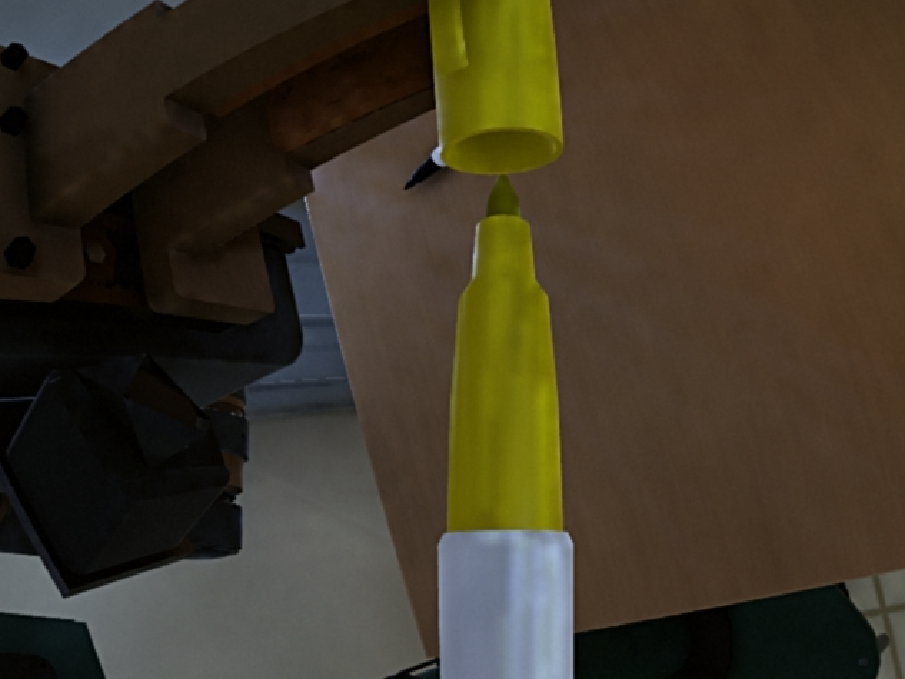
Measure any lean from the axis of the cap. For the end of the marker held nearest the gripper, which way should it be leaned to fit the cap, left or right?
right
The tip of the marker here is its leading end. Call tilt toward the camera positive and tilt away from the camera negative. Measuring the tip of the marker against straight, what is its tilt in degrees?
-10°
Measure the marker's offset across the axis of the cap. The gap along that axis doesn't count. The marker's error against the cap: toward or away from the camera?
Toward
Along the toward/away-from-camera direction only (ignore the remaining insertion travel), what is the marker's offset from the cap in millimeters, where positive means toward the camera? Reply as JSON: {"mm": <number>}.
{"mm": 4.3}
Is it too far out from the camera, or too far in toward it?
Too far in toward the camera, 4.3 mm.
